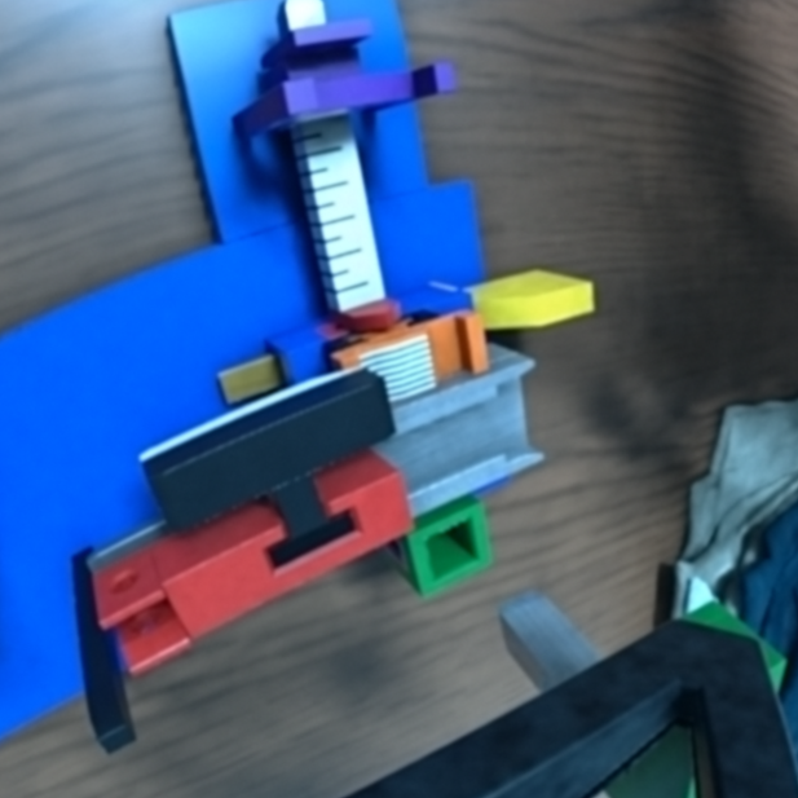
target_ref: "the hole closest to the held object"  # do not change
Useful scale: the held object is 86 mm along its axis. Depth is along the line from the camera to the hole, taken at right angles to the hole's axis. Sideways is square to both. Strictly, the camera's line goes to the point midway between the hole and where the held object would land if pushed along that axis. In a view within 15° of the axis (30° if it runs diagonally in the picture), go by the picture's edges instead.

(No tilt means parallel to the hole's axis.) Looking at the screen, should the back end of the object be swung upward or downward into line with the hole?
upward
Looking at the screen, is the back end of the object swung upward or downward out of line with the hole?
downward
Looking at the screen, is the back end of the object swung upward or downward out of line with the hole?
downward
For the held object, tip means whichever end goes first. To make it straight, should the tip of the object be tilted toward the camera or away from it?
The tip should be tilted 3° toward the camera.
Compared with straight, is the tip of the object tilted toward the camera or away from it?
The tip is tilted 3° away from the camera.
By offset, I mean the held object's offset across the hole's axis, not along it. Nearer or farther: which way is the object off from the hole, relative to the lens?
Farther
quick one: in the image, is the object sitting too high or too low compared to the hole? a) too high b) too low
b
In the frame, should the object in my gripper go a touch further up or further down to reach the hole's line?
up
